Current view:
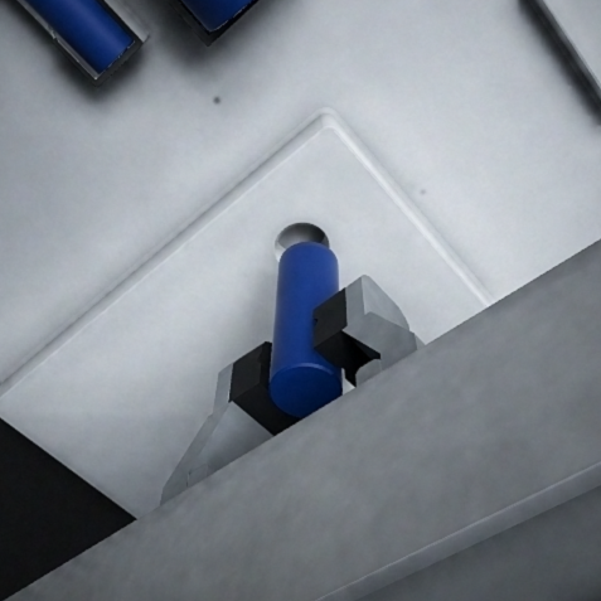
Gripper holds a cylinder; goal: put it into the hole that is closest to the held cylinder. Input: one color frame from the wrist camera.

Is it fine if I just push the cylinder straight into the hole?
Not yet. Tilt the cylinder's tail end 4.5° right and 6.3° toward the camera, pivoting on its leading end. Move the cylinder 1.4 mm left and 7.8 mm away from the camera. Then push it straight in.
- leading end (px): (308, 265)
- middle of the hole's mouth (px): (301, 248)
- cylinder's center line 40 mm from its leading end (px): (306, 363)
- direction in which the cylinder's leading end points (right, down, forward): [0.03, -0.59, 0.81]
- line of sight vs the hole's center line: 25.9°
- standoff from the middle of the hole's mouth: 27.4 mm
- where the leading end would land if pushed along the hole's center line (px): (303, 224)
